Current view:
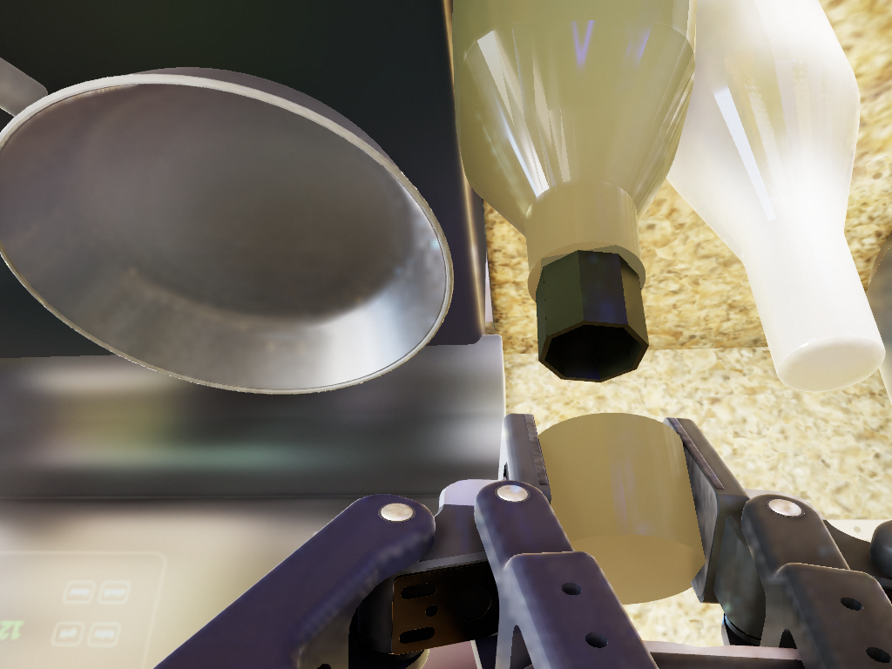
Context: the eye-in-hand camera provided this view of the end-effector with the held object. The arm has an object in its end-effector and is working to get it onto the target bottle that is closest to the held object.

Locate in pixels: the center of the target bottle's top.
x=592, y=353
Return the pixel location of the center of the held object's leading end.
x=603, y=454
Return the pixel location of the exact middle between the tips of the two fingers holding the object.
x=592, y=453
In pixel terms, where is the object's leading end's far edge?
x=607, y=491
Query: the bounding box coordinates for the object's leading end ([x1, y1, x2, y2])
[526, 410, 683, 491]
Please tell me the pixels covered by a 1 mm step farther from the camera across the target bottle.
2.4
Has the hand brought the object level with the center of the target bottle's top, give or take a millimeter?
No
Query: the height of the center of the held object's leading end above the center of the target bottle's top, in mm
31.8
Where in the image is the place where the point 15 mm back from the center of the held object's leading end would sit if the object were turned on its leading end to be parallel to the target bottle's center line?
x=610, y=522
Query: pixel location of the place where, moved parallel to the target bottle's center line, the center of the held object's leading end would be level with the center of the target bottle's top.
x=592, y=332
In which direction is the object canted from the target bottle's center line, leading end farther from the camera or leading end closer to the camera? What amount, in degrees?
4° farther
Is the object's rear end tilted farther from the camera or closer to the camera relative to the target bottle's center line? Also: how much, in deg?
4° closer
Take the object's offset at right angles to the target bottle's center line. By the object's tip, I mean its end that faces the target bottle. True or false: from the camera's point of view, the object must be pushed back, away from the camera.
True
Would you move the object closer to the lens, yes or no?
No
